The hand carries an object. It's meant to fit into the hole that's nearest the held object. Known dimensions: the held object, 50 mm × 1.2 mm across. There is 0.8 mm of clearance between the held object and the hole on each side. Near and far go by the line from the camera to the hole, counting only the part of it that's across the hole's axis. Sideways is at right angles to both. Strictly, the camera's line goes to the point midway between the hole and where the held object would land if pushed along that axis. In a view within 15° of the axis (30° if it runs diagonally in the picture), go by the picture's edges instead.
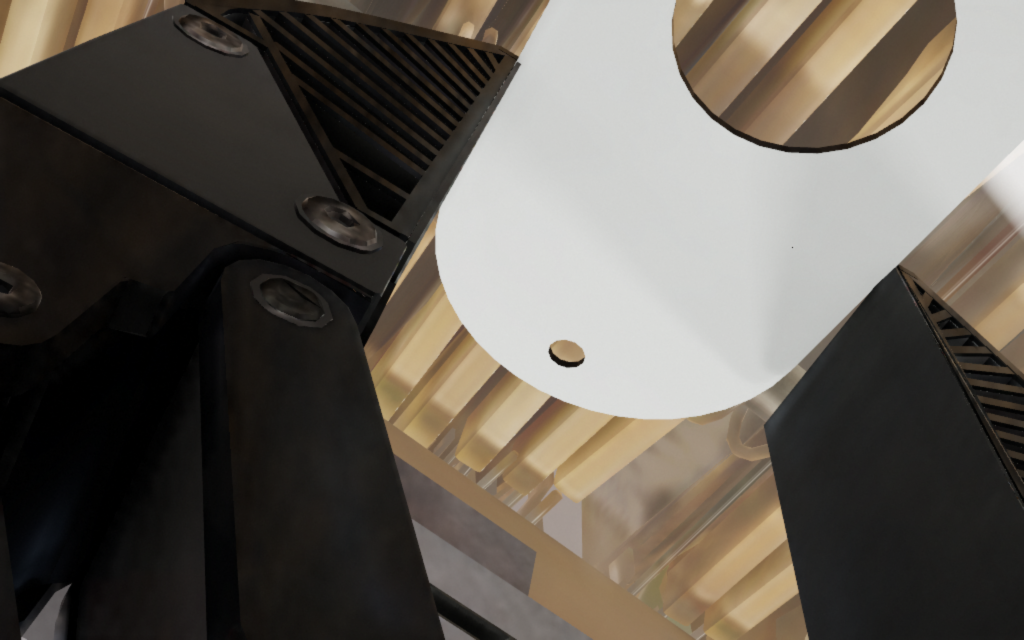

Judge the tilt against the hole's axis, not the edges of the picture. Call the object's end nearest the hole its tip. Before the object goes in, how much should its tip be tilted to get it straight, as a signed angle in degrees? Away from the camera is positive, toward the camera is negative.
-2°
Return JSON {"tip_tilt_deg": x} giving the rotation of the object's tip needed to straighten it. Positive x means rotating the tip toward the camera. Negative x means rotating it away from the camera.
{"tip_tilt_deg": 2}
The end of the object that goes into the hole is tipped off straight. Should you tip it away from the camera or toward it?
toward
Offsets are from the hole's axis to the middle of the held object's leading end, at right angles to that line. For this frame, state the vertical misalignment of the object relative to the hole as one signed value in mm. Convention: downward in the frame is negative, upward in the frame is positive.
+3.6 mm
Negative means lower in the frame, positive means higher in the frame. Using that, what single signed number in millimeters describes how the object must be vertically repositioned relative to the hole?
-3.6 mm
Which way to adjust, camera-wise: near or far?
Near.
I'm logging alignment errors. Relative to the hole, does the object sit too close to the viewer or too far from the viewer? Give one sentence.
It sits too far from the viewer.
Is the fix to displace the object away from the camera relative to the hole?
No
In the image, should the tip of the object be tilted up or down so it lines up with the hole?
up
